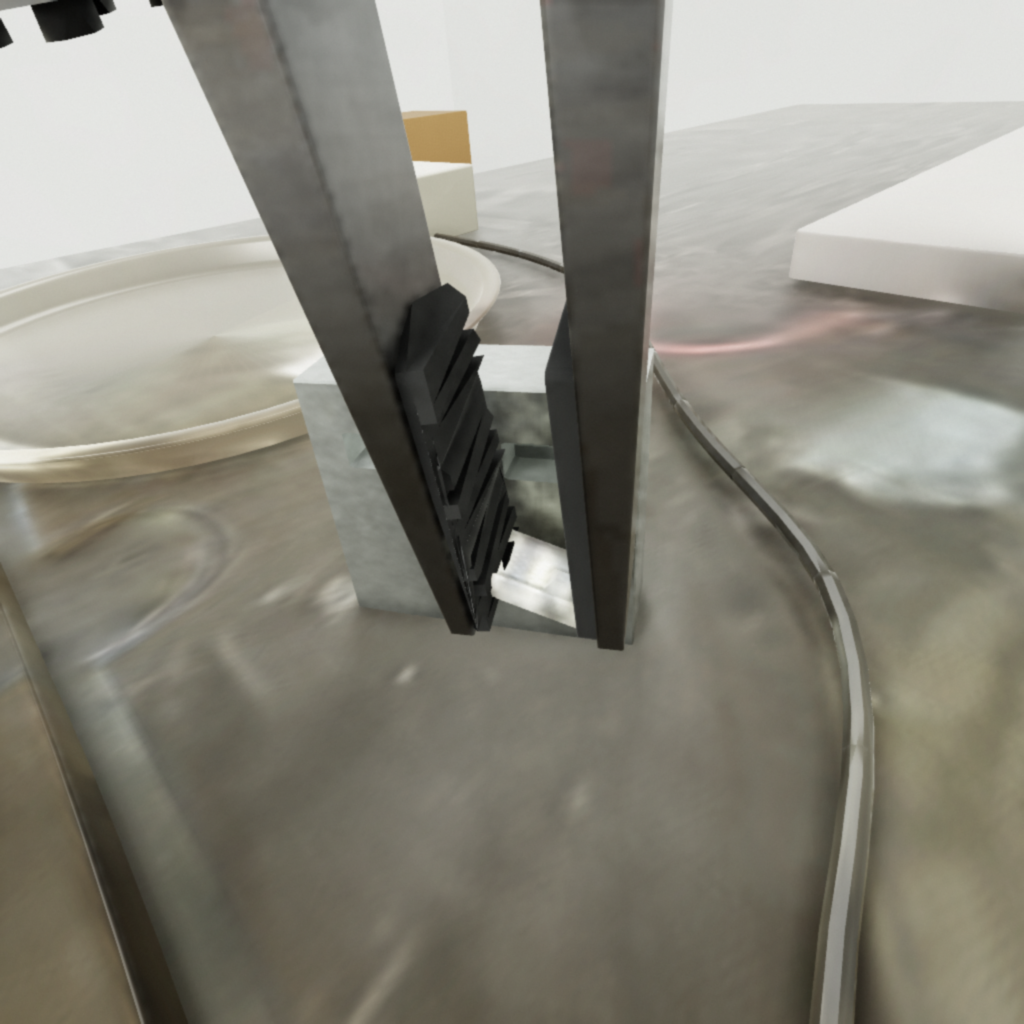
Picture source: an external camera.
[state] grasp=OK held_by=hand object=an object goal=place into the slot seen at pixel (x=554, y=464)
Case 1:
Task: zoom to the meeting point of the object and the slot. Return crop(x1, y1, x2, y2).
crop(410, 380, 680, 650)
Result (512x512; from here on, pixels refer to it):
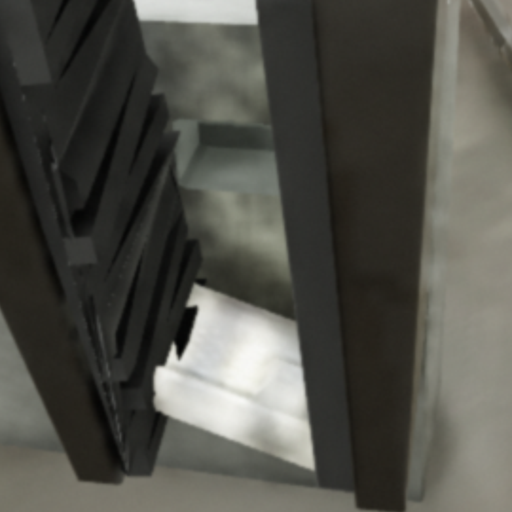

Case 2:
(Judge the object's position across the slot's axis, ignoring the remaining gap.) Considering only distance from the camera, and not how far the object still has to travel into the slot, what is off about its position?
It is too far from the camera

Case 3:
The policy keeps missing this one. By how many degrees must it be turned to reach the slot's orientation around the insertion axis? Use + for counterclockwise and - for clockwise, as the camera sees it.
21°

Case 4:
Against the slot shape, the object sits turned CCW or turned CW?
CW

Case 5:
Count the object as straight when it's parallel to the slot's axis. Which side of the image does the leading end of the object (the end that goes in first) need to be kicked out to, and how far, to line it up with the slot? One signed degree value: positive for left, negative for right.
-2°

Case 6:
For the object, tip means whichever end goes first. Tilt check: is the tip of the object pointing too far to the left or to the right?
left

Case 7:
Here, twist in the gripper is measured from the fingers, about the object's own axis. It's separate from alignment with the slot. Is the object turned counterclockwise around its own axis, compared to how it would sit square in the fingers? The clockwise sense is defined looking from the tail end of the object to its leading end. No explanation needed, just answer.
No

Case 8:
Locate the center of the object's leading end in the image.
(265, 325)

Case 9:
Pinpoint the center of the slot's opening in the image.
(274, 160)

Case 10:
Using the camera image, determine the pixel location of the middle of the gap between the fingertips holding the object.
(255, 392)

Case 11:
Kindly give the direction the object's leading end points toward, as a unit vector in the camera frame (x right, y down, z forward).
[0.23, -0.58, 0.78]

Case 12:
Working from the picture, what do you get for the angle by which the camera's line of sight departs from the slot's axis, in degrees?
34°

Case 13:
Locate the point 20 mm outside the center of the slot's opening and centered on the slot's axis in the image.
(220, 294)

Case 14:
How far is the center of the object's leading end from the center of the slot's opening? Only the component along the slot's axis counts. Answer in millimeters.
9.2 mm

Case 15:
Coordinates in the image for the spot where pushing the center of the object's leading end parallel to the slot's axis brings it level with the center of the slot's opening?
(286, 265)

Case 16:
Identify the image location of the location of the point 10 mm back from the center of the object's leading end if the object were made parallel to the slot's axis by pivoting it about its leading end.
(240, 399)
